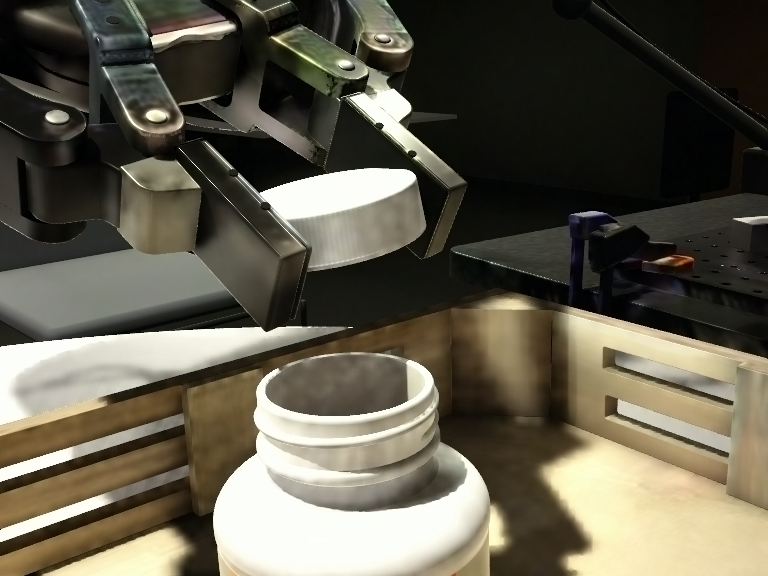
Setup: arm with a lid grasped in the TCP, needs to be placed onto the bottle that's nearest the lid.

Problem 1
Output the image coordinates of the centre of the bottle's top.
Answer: [345, 382]
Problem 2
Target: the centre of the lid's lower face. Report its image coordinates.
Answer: [335, 241]
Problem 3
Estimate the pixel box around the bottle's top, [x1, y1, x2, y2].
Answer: [256, 351, 434, 418]
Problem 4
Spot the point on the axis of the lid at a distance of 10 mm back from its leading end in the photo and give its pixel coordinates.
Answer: [326, 197]
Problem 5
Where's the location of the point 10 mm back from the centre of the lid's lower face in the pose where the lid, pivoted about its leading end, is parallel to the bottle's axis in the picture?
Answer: [333, 196]
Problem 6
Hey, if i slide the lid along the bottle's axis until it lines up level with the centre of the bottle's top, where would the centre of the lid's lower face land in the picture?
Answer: [340, 337]
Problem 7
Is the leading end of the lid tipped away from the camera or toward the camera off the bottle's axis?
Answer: Away
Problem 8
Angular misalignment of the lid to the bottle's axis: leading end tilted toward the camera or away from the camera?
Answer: Away
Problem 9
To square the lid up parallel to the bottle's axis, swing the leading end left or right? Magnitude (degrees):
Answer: Left, 9°
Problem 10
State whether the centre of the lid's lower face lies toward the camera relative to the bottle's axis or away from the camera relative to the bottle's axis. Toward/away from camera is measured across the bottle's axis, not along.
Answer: Away
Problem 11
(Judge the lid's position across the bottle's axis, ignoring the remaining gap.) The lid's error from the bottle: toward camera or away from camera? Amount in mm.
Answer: Away from camera, 27 mm.
